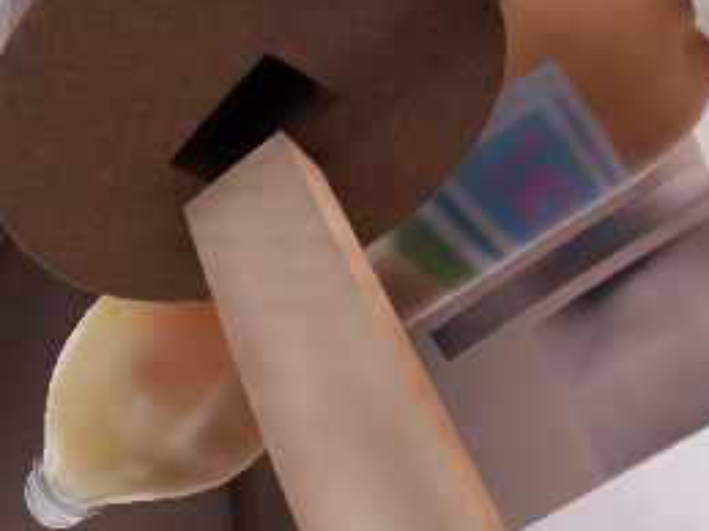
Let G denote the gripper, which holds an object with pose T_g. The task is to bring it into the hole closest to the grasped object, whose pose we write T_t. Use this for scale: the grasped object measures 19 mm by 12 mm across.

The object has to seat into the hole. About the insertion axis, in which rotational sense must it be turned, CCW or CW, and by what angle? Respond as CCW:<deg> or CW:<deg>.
CCW:14
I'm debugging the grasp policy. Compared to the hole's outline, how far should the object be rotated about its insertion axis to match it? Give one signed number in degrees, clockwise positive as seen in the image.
-14°
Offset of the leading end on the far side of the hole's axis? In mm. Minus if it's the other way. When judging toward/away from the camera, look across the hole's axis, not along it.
+10.0
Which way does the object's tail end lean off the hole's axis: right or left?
Right
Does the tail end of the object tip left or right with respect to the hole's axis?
Right
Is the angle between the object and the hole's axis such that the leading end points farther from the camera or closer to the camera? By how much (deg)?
Farther, 2°
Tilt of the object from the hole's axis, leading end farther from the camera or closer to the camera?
Farther
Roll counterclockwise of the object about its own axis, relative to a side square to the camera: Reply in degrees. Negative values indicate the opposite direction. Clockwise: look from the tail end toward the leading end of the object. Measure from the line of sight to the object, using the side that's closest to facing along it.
+19
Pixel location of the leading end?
(253, 187)
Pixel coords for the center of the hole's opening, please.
(254, 129)
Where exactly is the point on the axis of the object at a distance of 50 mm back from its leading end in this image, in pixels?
(362, 438)
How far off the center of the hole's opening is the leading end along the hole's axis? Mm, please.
1.9 mm
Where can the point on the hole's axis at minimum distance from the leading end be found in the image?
(256, 136)
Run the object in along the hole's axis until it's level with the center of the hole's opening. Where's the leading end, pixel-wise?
(250, 180)
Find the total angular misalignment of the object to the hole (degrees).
3°
